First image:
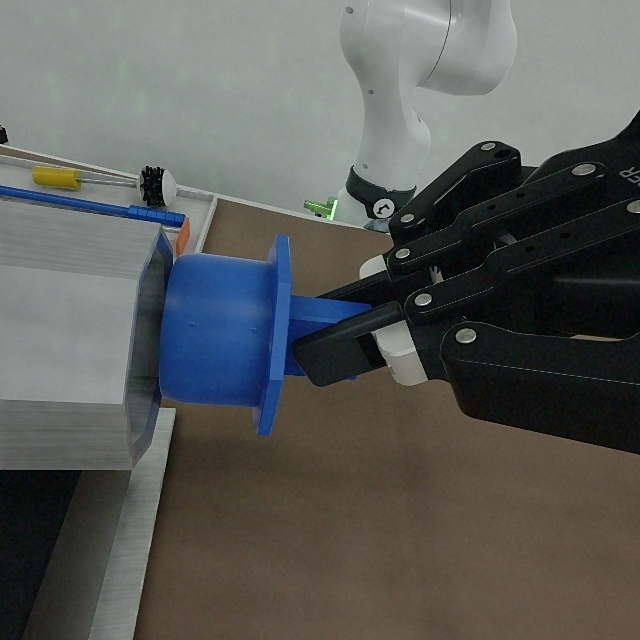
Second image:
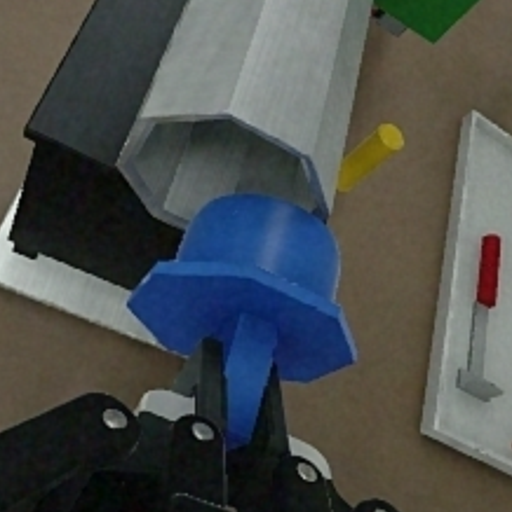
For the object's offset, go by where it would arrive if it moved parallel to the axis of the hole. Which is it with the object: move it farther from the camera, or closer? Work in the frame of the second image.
Move it closer to the camera, 17.6 mm.
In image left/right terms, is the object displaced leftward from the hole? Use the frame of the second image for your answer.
No
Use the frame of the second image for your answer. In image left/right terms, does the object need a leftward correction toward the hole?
Yes
